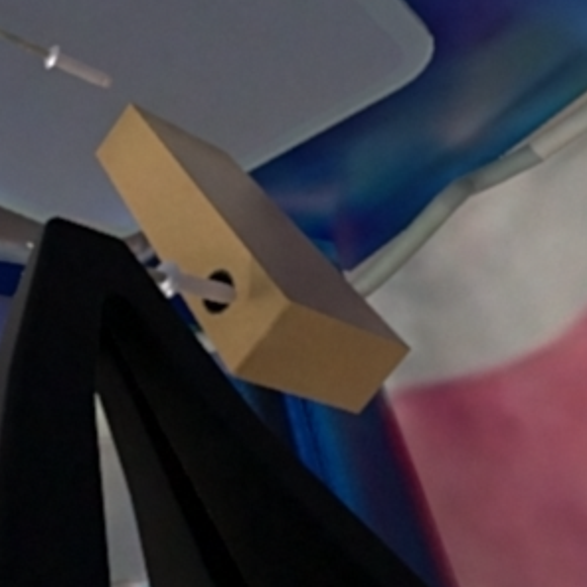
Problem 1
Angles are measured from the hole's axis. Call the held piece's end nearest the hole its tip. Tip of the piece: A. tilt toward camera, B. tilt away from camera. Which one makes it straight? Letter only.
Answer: A

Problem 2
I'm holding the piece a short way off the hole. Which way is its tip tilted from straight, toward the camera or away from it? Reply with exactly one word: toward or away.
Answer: away

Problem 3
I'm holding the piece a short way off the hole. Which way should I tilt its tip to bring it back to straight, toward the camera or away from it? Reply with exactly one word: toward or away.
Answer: toward

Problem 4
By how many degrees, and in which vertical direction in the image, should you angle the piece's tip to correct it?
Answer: 4° down

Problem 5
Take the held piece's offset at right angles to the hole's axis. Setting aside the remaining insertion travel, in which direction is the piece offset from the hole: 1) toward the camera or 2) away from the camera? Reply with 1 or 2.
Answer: 1

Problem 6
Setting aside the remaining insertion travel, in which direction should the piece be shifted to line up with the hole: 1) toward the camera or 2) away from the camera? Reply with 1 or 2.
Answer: 2
